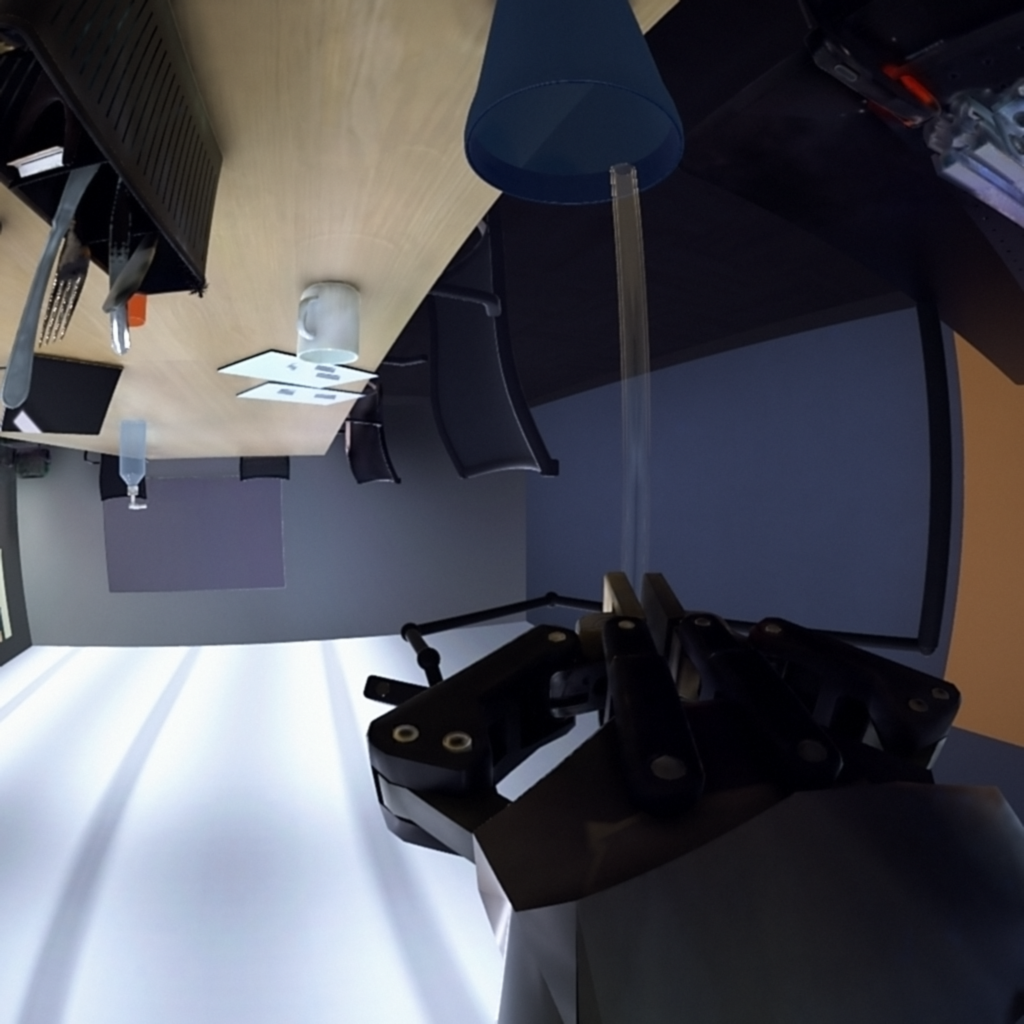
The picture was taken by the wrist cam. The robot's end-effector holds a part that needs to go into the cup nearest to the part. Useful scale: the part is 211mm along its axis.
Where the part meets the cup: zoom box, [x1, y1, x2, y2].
[370, 0, 890, 520]
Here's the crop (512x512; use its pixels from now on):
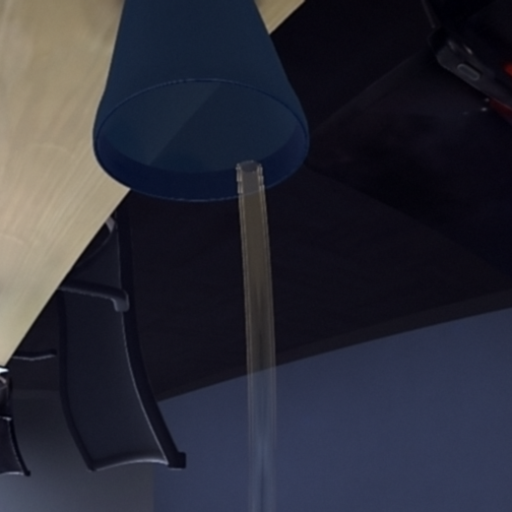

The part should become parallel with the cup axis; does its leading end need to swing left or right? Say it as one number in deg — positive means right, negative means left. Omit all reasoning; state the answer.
-0.6

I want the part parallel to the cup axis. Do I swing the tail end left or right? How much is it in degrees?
0.6° right

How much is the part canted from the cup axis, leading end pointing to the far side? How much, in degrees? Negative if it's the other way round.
-0.5

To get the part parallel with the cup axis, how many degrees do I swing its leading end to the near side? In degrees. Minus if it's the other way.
-0.5

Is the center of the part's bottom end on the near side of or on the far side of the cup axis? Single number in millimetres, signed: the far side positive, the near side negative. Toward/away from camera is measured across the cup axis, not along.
-1.2

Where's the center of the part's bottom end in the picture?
[249, 167]

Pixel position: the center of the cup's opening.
[201, 149]

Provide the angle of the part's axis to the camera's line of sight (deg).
55.3

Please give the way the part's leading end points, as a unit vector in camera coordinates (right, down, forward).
[0.00, -1.00, -0.07]

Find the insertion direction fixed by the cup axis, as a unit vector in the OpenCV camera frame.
[-0.01, -1.00, -0.06]

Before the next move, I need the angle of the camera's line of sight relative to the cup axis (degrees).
52.7

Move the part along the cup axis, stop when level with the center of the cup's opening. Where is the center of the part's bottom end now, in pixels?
[246, 146]

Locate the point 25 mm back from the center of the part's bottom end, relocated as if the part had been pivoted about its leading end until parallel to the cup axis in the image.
[254, 220]

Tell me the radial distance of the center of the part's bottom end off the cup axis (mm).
17.8
